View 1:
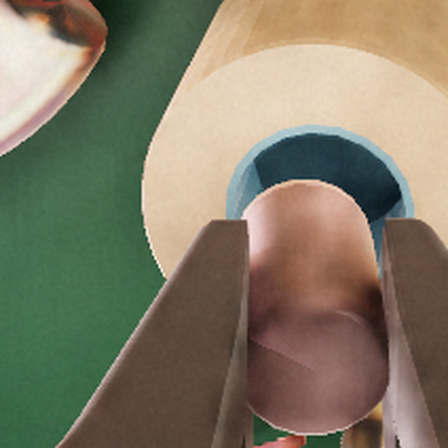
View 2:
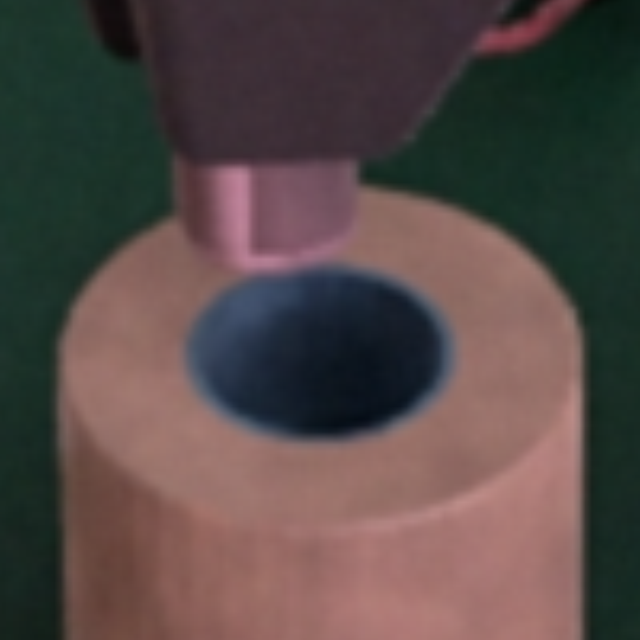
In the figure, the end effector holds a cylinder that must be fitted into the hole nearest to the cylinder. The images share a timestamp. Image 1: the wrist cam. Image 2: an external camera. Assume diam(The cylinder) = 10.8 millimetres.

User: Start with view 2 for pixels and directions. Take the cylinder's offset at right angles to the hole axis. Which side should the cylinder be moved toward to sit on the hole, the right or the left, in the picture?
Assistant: right
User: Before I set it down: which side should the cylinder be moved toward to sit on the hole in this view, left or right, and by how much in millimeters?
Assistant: Right, 2.9 millimeters
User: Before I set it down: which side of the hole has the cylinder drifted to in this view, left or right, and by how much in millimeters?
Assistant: Left, 2.9 millimeters
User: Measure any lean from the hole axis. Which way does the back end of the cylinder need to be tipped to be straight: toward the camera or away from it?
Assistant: The back end needs to be tipped toward the camera.
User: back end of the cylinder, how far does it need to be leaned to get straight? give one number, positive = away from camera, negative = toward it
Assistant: -9°
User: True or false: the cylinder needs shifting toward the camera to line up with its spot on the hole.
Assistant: False
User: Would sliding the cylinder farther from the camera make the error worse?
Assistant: No
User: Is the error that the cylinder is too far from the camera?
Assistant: No
